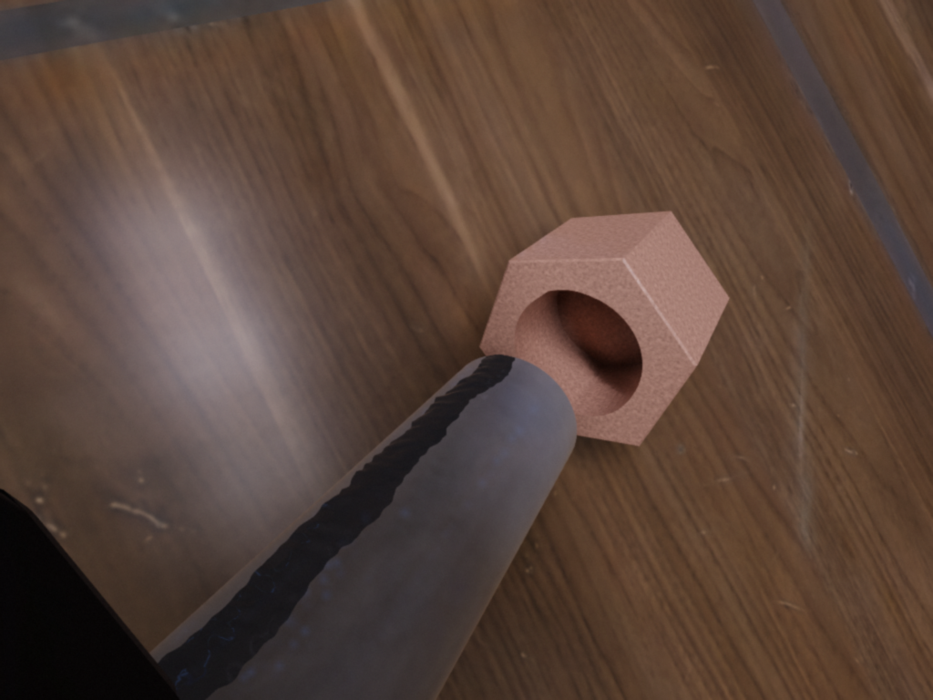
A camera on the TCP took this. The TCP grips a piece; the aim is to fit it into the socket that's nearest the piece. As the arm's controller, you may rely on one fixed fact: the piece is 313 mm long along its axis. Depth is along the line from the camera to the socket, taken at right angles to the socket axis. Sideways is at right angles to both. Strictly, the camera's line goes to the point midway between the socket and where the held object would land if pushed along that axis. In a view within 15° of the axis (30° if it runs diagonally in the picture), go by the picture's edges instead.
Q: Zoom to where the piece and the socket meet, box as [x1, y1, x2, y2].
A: [150, 130, 720, 700]
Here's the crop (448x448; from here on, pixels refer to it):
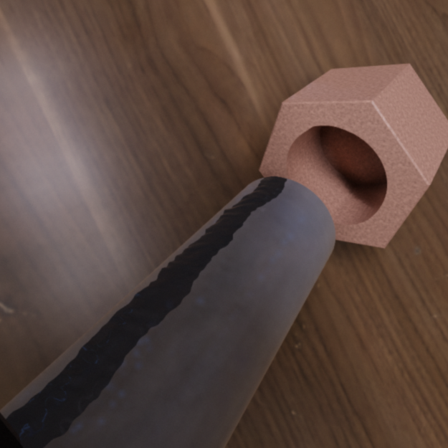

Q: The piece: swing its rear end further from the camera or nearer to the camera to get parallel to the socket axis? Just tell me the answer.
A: Further

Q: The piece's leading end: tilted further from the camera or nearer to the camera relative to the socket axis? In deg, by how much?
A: Further, 6.5°

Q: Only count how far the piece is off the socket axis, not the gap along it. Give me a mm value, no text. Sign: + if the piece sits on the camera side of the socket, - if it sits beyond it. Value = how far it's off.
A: -15.3

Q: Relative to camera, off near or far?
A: Far

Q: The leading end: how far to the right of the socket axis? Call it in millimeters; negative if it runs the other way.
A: -2.1

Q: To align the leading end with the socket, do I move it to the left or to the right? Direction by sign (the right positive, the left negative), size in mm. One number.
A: +2.1

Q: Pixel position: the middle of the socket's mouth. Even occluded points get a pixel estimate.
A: (333, 177)

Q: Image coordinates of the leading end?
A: (284, 225)

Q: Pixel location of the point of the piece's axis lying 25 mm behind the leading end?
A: (258, 258)

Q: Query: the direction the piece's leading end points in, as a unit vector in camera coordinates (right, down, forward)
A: [0.46, -0.39, 0.80]

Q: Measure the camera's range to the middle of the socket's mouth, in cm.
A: 18.9 cm

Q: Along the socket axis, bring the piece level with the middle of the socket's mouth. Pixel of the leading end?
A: (312, 194)

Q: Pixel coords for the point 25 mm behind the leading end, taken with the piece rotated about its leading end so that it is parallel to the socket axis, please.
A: (253, 261)

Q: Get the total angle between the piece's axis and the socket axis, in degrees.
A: 6.8°
